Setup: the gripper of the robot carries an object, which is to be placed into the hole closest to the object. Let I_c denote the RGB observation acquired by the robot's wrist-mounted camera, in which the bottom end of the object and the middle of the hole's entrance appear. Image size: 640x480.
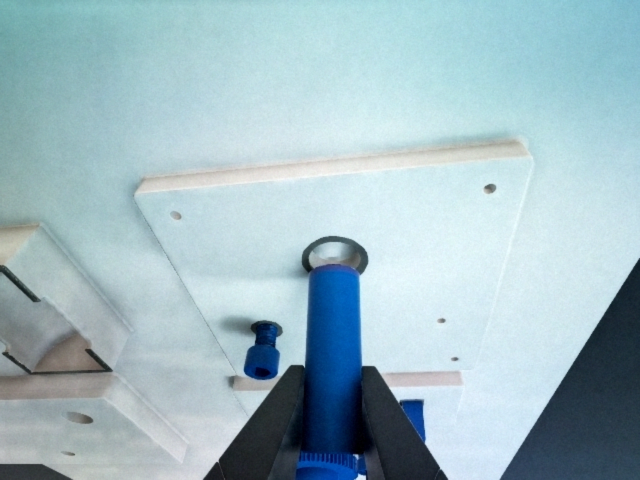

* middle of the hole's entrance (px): [334, 260]
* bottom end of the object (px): [334, 274]
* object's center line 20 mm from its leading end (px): [333, 337]
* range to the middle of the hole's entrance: 12.3 cm
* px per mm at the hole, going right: 3.0
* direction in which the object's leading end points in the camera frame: [0.03, -0.88, 0.48]
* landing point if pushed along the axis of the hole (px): [334, 260]
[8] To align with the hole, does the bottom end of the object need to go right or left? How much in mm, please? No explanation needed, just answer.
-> 0.1 mm right
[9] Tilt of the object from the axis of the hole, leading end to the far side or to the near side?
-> near side
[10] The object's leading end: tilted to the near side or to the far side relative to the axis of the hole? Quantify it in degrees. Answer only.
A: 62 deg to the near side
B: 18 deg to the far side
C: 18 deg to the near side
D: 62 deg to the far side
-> C
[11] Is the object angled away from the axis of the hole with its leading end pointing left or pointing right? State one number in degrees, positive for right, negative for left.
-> 0
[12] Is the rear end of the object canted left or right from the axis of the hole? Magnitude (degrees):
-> 0 deg
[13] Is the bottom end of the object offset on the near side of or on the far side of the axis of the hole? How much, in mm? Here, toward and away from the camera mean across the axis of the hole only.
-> 0.2 mm to the near side
